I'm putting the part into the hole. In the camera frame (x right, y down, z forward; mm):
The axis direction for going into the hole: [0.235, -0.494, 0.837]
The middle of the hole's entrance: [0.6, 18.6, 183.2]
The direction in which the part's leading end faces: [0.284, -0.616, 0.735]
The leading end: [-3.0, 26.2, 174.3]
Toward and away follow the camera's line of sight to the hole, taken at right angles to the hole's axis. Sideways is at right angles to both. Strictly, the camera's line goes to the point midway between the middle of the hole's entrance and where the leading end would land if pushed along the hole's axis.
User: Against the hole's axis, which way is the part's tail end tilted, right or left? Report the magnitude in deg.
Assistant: 0°
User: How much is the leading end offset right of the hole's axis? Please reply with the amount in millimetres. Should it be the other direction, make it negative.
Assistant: 0
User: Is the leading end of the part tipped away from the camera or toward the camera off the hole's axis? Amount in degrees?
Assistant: 10° toward
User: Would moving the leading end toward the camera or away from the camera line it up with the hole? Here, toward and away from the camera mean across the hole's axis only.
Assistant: toward
